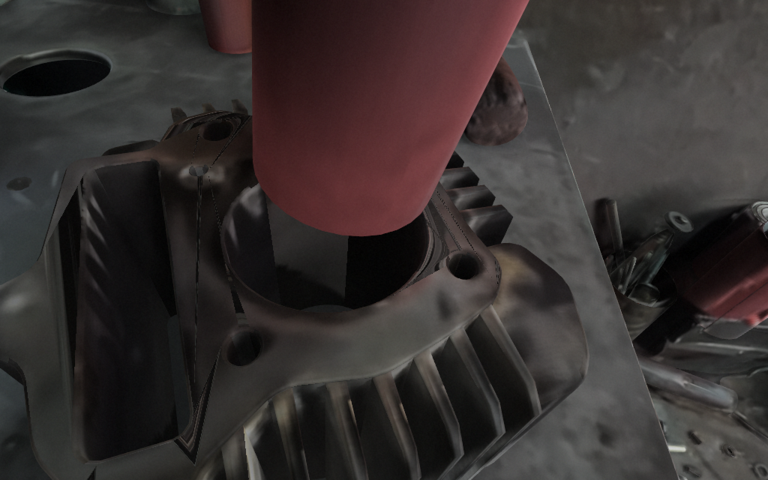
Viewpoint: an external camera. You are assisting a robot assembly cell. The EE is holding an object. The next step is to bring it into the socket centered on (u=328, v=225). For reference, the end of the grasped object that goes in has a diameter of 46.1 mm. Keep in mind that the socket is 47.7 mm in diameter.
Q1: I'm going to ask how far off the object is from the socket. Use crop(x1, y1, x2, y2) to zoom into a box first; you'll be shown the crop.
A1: crop(110, 0, 530, 420)
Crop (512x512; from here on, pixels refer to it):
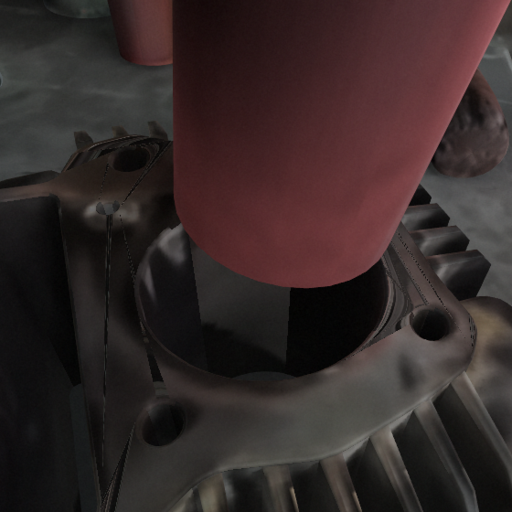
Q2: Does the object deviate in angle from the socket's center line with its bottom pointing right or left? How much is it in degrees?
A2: left, 8°
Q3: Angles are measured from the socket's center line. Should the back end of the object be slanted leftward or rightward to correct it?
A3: It should be slanted leftward.
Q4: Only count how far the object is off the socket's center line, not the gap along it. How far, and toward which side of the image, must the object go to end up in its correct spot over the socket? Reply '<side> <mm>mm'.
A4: left 4.1mm
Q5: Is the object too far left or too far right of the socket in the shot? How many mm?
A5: Right, 4.1 mm
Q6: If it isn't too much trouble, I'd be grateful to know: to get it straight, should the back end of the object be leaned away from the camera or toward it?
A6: Away
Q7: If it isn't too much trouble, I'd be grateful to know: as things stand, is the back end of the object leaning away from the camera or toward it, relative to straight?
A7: Toward
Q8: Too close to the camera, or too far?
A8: Too far.
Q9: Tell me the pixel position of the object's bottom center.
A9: [288, 201]
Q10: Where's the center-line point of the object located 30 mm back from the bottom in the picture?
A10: [319, 69]
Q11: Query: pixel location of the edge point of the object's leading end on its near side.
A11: [285, 287]
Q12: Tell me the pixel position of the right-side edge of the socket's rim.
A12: [385, 279]
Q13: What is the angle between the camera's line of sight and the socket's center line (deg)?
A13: 44°
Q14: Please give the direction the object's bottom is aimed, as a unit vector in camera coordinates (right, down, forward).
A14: [-0.24, 0.60, 0.77]
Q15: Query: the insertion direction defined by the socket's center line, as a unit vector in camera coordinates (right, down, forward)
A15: [-0.10, 0.66, 0.74]
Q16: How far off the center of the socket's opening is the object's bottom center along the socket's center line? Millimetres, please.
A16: 5.6 mm
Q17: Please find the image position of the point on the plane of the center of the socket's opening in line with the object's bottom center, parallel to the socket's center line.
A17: [287, 221]
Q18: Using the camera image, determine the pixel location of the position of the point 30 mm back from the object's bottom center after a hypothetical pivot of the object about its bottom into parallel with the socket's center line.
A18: [294, 58]
